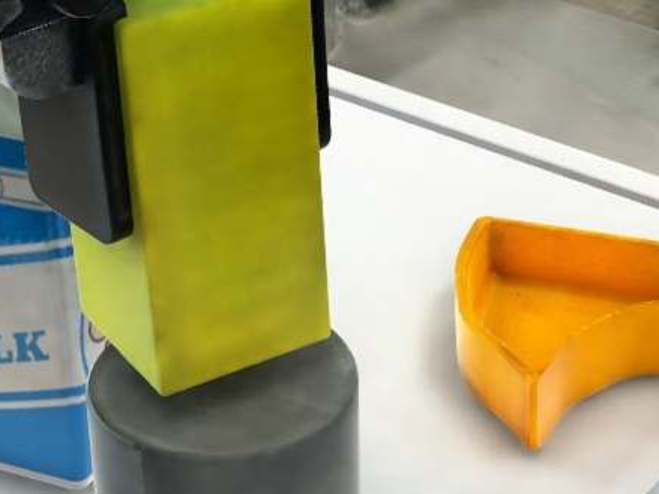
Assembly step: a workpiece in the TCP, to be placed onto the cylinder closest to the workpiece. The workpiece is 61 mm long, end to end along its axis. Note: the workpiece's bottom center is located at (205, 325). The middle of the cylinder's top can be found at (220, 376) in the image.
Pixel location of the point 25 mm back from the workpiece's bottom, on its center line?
(191, 186)

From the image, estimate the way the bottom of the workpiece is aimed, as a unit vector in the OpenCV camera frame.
[0.06, 0.83, 0.55]

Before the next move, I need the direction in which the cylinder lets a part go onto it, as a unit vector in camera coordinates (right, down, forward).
[0.03, 0.83, 0.56]

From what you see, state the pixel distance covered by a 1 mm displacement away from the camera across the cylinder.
3.6

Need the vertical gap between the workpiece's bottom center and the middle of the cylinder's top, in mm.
8 mm

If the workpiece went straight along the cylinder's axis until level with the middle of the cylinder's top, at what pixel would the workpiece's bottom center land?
(207, 365)

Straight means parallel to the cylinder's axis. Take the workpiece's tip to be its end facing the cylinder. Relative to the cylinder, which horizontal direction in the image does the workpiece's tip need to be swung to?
Left

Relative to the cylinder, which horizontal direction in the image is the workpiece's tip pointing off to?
Right

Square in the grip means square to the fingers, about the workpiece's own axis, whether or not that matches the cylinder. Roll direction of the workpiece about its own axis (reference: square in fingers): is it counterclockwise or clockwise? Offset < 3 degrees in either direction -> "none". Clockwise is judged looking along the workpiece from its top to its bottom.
Clockwise

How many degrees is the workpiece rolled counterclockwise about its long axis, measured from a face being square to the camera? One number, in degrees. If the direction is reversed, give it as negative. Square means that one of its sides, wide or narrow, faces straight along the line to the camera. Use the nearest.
+25

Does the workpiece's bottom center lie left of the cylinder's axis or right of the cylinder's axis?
Left

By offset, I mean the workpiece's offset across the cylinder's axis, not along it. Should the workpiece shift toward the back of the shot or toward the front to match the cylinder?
Toward the front

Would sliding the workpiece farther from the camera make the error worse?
Yes
